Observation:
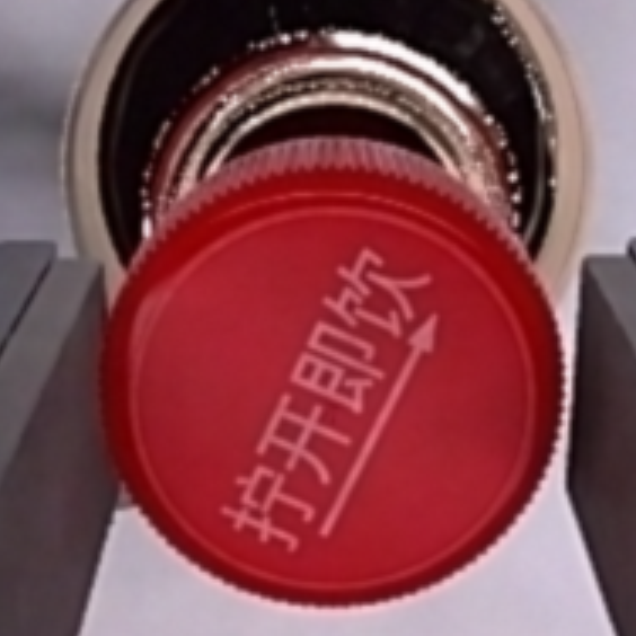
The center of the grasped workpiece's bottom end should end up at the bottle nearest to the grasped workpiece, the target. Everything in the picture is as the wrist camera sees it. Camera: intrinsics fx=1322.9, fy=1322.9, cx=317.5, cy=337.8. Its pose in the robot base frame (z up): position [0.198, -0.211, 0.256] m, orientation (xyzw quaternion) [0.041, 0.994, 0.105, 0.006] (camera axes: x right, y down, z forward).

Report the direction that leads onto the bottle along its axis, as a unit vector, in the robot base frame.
[0.00, 0.00, -1.00]

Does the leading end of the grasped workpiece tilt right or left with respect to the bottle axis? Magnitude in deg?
0°

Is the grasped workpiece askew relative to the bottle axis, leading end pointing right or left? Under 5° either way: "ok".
ok

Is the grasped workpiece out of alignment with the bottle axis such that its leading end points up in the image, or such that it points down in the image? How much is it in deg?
up, 4°

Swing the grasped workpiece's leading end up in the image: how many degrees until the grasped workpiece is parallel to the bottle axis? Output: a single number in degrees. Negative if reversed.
-4

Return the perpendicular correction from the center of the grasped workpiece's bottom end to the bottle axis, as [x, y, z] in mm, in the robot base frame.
[-0.7, -5.9, 0.0]

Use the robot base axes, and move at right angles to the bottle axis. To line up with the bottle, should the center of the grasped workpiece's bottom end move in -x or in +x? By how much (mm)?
-x, 0.7 mm

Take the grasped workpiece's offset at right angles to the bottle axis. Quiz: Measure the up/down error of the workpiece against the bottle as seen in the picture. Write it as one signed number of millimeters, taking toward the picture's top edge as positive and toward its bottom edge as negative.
-6.0 mm

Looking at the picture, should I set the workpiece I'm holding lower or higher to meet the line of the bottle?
higher

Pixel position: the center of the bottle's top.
(332,252)

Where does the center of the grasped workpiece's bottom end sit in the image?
(330,347)

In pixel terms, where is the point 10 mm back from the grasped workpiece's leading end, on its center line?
(332,393)

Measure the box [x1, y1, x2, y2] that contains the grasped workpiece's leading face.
[119, 136, 541, 541]

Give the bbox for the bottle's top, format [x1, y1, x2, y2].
[163, 80, 504, 416]

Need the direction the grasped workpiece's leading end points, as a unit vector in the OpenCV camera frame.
[0.00, -0.28, 0.96]

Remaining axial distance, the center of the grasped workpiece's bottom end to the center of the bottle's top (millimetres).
Hard to tell when looking along the axis: probably 0 to 9 mm. A side view would settle it.

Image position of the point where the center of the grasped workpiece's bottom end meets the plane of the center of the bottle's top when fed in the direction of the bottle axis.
(330,331)
